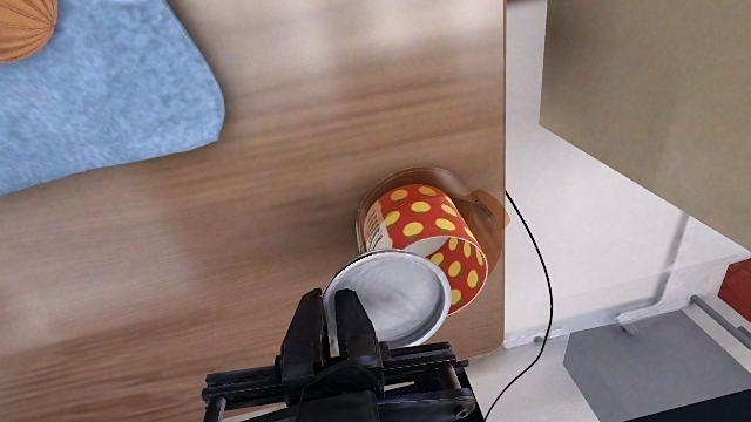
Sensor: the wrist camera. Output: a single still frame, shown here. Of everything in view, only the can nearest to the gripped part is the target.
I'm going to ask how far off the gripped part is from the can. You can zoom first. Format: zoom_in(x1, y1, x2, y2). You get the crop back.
zoom_in(160, 32, 550, 422)
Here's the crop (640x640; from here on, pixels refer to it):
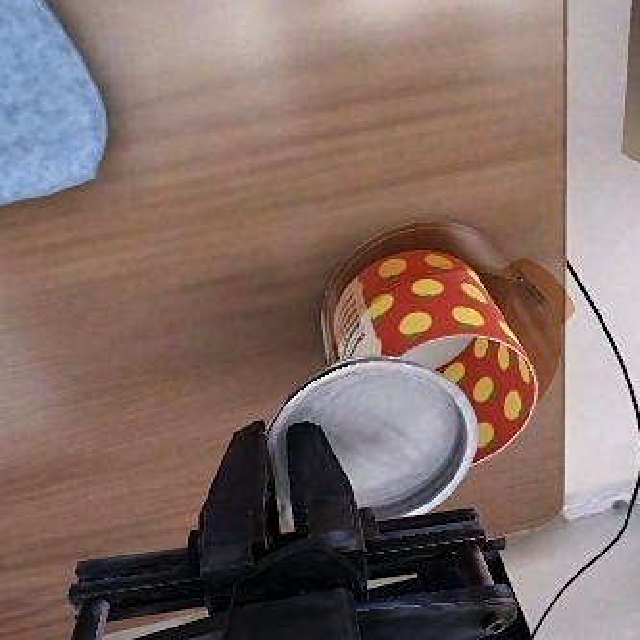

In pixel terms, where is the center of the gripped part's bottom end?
(367, 432)

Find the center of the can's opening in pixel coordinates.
(447, 410)

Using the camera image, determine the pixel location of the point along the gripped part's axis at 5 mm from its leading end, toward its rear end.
(370, 443)

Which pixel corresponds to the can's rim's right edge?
(535, 382)

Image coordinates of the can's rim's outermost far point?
(463, 467)

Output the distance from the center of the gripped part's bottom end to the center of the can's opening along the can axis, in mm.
5

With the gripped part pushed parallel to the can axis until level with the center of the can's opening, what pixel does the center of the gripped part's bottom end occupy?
(365, 421)

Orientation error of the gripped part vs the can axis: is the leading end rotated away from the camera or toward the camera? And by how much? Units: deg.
5° away

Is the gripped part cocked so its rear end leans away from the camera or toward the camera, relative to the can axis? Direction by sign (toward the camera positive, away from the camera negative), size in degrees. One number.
5

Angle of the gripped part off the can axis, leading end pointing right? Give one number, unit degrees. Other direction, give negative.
-1
